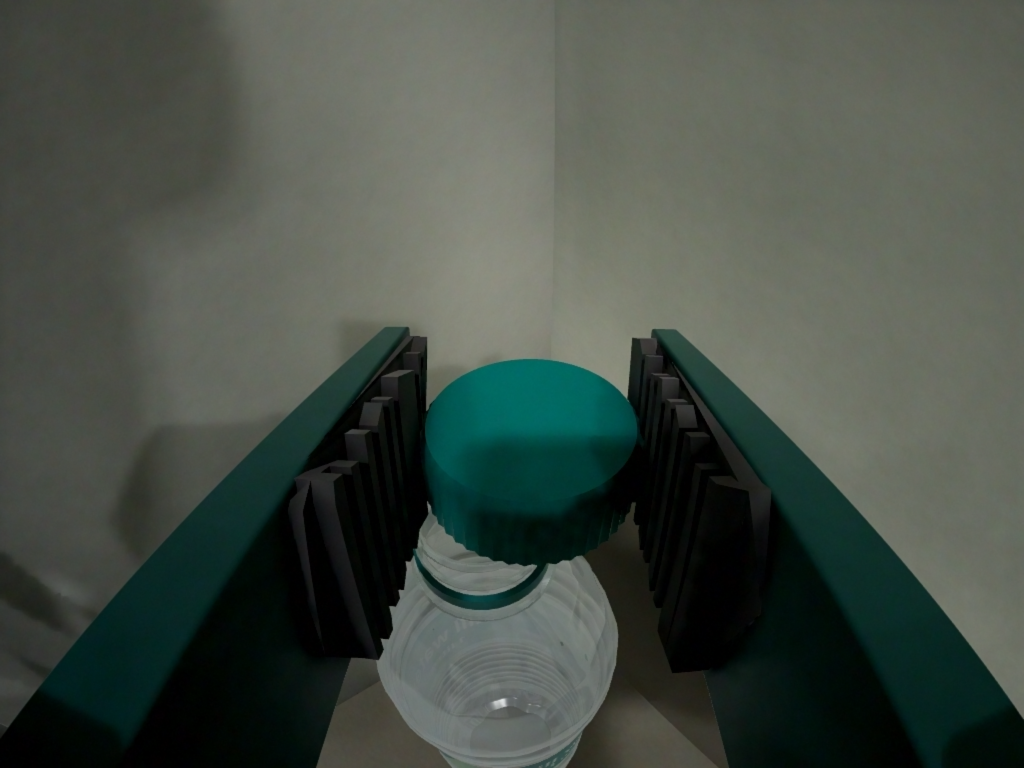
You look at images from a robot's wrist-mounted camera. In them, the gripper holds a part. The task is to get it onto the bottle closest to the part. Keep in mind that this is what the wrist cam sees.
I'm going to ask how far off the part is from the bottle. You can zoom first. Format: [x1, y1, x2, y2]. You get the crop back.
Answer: [290, 308, 750, 768]
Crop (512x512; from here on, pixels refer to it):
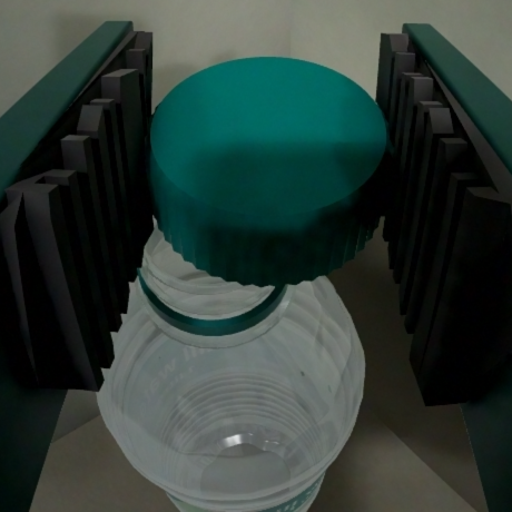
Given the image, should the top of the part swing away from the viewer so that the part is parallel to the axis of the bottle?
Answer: No
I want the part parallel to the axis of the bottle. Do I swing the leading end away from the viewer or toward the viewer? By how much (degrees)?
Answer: Away, 3°
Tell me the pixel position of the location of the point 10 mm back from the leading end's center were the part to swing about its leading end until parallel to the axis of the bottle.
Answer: [267, 138]
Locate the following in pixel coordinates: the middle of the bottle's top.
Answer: [209, 223]
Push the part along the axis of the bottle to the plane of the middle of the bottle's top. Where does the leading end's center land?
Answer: [267, 271]
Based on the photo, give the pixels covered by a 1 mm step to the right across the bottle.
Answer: 5.6
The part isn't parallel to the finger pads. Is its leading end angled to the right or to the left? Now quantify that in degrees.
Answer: 0°
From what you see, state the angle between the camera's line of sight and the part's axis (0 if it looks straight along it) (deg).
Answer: 42°
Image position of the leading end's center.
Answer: [267, 189]
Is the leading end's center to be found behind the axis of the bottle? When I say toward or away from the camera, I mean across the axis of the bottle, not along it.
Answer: No
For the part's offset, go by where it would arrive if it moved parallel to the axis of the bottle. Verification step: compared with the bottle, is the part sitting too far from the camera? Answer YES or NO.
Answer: NO
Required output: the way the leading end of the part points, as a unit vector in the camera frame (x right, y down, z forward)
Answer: [0.02, 0.79, 0.61]
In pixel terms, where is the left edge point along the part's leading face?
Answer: [151, 195]
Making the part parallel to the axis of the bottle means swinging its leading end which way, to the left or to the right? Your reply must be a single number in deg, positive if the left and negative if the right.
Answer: -1
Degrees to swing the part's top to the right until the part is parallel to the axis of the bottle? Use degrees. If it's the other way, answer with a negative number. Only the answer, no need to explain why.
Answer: -1
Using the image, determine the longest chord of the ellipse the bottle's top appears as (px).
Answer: 156 px
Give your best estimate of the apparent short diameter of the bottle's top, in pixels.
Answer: 125 px
